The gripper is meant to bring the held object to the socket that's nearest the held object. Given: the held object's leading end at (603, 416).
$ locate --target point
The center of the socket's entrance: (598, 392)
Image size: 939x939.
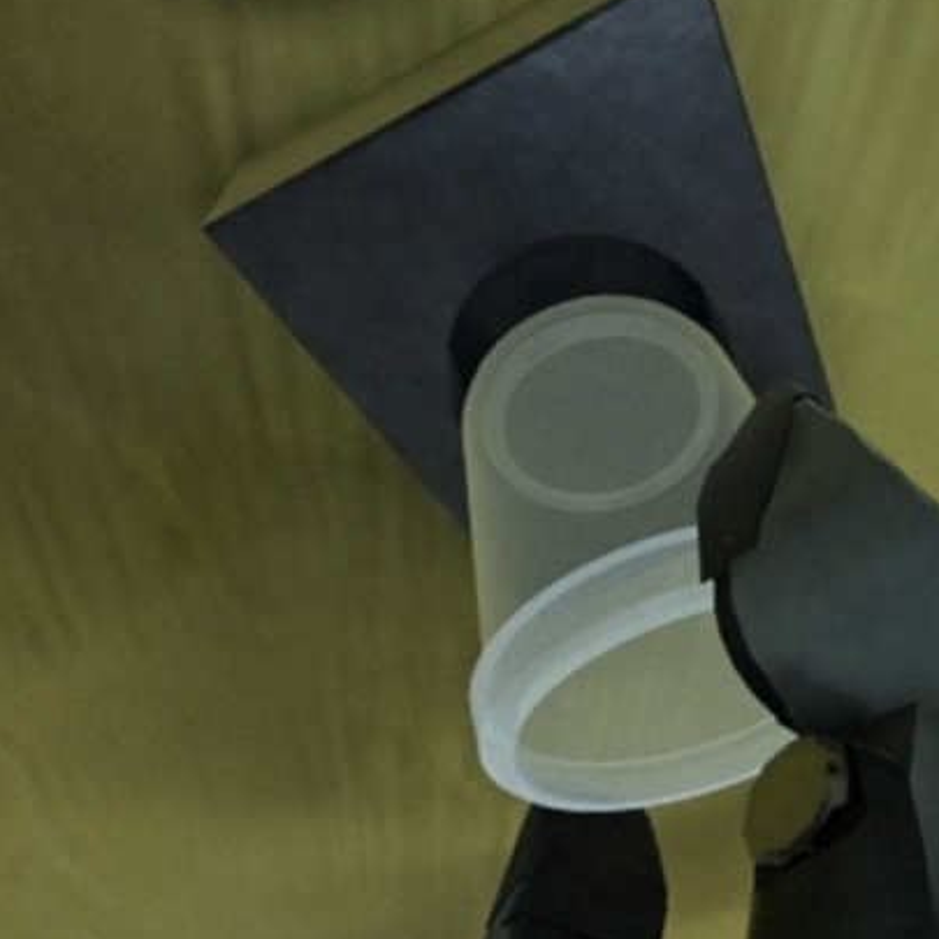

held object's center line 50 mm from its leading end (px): (692, 668)
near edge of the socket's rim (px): (554, 236)
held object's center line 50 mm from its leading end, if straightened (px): (658, 614)
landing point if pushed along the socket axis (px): (596, 391)
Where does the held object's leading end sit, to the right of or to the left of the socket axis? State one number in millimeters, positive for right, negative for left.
-0.4
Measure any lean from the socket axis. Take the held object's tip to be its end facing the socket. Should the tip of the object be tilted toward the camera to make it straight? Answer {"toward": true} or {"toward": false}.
{"toward": false}
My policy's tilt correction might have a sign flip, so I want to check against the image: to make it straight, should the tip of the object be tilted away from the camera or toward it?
The tip should be tilted away from the camera.
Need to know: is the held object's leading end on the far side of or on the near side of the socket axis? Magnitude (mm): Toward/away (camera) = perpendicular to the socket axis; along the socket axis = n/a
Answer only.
near side, 0.2 mm
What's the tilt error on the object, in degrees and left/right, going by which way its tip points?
2.7° left
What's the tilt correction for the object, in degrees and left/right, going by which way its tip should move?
2.7° right
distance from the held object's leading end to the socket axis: 0.4 mm
